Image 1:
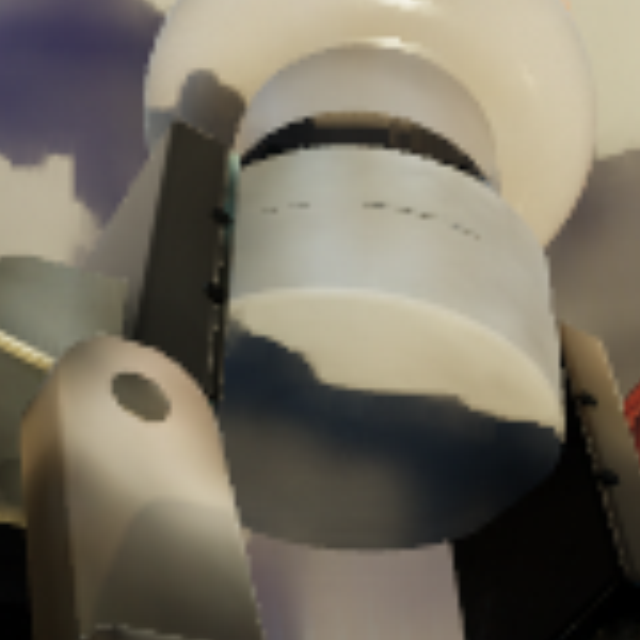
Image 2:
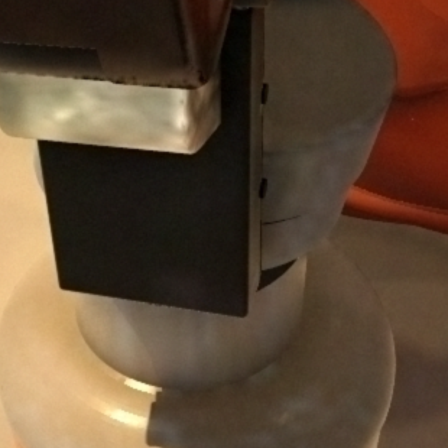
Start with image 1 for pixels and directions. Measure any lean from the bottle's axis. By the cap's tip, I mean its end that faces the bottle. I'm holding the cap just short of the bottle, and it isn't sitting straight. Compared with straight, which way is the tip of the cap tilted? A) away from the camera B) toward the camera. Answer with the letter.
B
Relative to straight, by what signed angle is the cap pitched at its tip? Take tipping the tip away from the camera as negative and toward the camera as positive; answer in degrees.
+11.3°
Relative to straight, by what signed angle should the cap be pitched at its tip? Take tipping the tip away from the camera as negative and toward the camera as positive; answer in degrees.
-11.3°
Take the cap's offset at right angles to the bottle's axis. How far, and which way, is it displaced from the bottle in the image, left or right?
1 mm right
